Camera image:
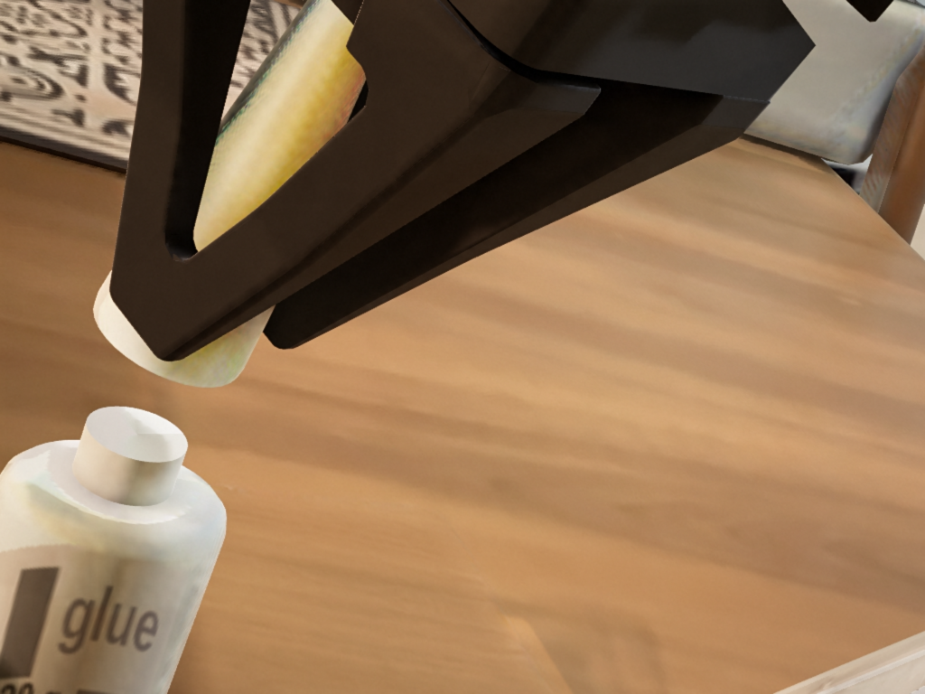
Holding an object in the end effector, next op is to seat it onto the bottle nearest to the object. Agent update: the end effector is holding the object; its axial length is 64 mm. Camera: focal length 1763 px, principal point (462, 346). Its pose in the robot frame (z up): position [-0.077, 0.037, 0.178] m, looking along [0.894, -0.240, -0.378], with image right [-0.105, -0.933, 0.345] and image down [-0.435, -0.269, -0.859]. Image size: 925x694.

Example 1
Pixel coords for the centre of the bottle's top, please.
(137, 433)

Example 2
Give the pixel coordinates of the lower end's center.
(167, 338)

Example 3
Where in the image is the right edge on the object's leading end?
(241, 373)

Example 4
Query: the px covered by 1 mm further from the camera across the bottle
3.2

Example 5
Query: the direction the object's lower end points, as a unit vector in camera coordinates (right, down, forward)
[-0.49, 0.77, 0.41]

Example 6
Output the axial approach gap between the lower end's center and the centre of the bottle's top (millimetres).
16.4 mm

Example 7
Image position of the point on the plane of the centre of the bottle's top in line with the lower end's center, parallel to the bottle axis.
(137, 431)

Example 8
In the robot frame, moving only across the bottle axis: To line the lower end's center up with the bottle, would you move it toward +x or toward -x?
-x

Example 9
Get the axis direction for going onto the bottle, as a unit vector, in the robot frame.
[0.00, 0.00, -1.00]

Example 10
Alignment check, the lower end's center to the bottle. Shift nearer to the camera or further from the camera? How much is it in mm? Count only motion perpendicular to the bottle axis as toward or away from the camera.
nearer, 0.7 mm

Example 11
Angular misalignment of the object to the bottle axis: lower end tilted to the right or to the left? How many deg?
left, 9°

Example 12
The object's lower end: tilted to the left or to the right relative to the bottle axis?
left

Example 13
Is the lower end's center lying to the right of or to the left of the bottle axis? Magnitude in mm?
left, 0.2 mm

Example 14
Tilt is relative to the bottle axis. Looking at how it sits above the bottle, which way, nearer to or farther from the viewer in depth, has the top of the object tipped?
Toward the viewer

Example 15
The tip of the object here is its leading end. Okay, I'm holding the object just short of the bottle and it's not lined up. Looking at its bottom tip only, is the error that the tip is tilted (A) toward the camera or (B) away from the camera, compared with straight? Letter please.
B

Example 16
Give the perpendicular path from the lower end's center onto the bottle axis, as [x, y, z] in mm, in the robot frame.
[-0.8, -0.1, 0.0]

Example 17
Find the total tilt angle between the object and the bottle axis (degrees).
10°
